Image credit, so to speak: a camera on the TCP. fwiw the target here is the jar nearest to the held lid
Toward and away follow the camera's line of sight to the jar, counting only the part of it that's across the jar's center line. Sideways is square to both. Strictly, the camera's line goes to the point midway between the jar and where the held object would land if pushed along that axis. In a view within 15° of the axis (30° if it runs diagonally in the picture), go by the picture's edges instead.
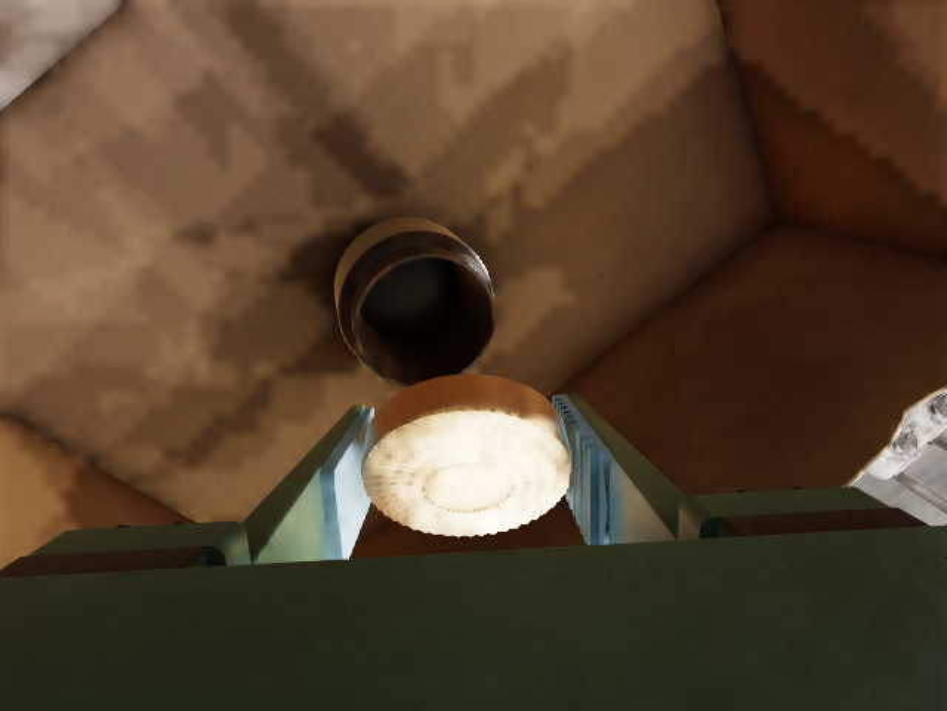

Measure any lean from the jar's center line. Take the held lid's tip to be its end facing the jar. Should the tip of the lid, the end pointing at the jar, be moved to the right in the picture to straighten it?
No

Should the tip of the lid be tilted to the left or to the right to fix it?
The tip should be tilted to the left.

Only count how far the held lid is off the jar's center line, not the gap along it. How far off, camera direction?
20.1 mm too far from the camera.

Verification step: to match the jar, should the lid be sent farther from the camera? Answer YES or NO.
NO

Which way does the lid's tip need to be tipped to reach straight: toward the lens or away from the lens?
Away from the lens, by 8°.

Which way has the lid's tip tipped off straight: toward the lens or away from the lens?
Toward the lens, by 8°.
